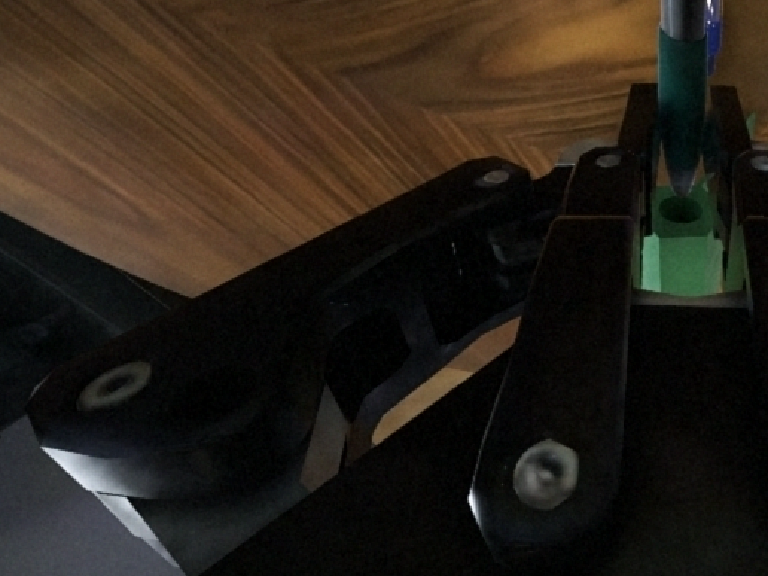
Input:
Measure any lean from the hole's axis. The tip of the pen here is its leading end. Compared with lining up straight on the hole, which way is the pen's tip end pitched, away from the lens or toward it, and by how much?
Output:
Away from the lens, 7.0°

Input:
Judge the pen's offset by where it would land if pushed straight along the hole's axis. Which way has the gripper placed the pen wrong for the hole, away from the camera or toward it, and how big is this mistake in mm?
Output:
Toward the camera, 5 mm.

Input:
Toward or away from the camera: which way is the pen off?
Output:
Toward the camera
